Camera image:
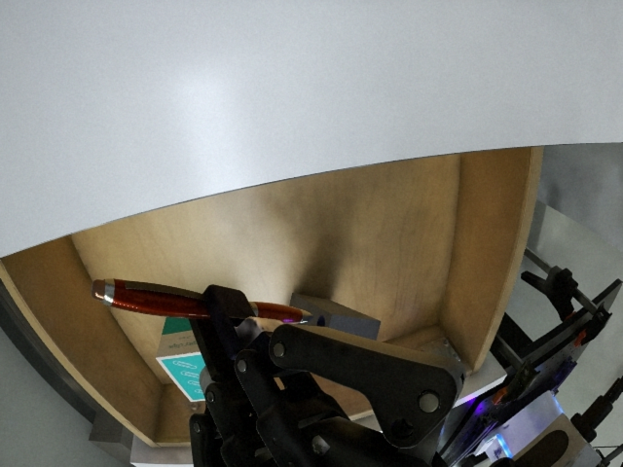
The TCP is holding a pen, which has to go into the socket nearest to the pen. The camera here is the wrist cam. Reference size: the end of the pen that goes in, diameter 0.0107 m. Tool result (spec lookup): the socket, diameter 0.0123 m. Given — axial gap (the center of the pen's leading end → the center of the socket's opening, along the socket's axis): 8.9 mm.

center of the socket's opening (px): (320, 324)
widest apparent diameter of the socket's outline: 18 px
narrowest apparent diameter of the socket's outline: 8 px
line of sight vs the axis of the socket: 65°
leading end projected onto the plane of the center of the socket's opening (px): (323, 318)
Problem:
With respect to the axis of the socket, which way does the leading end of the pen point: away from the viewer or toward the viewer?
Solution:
away
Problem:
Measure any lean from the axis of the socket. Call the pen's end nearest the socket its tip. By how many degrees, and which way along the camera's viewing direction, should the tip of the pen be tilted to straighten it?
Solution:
30° toward the camera
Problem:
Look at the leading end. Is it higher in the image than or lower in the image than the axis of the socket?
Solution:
higher
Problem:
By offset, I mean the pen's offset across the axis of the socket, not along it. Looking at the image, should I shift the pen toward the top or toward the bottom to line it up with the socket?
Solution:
Shift it toward the bottom of the image.
